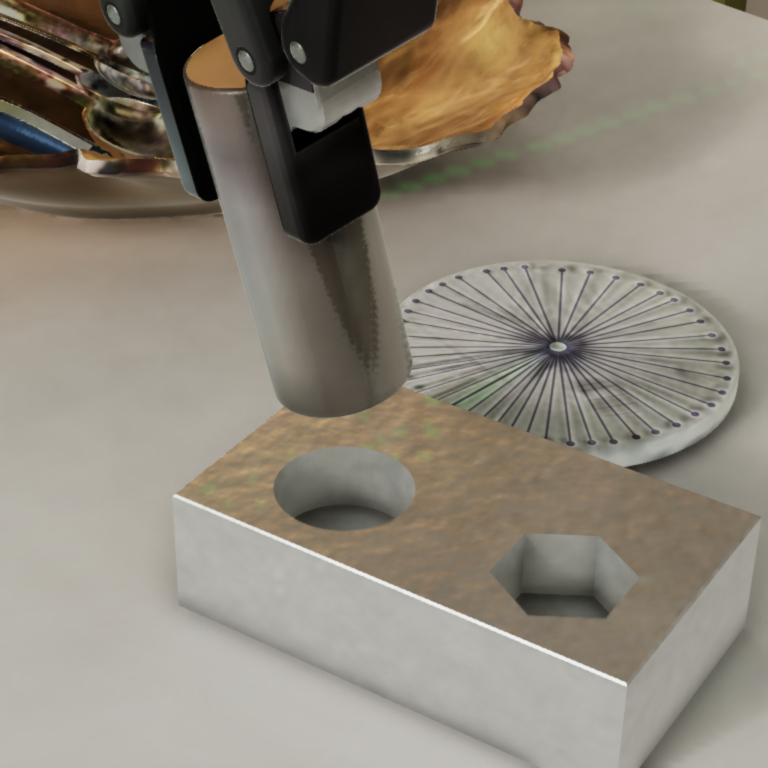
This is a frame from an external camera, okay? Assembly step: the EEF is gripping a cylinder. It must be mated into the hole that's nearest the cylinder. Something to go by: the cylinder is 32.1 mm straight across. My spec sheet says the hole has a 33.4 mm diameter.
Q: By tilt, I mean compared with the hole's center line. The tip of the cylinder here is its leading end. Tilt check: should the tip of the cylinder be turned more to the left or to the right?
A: left

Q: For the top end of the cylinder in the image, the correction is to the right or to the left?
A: right

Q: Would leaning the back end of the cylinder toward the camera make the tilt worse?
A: Yes

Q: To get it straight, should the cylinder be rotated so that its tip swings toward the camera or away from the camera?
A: Toward the camera

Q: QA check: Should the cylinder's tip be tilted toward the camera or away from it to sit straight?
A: The tip should be tilted 2° toward the camera.
